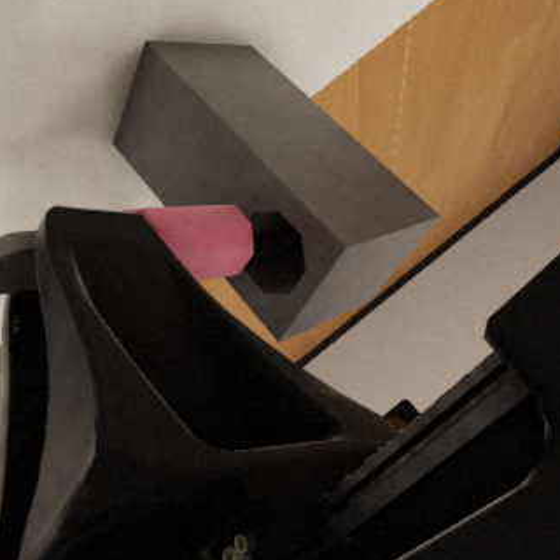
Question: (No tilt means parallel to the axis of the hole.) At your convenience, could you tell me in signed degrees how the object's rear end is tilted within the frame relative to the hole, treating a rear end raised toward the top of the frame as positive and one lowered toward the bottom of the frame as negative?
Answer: +6°

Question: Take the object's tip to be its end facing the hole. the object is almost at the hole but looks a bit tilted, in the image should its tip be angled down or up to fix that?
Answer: its tip should be angled up.

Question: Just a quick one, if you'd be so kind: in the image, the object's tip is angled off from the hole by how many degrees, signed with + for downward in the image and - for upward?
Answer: +6°

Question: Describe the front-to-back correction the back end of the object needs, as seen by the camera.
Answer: Leaning away from the camera

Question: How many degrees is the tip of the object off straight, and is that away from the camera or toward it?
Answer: 7°, away from the camera

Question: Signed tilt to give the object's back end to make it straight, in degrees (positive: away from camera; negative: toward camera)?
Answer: +7°

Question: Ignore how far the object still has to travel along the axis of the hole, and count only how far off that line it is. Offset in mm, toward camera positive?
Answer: -2.8 mm

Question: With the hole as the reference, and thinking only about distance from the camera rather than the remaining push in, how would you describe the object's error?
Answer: Further from the camera than the target

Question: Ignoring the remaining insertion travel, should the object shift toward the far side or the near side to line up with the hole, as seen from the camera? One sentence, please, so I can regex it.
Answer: It should shift toward the near side.

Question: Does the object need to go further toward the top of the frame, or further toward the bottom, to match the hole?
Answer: Further toward the bottom

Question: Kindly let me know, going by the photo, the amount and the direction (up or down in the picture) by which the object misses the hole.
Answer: Up, 7.0 mm

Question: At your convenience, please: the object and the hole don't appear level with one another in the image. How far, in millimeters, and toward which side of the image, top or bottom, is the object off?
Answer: Toward the top, 7.0 mm
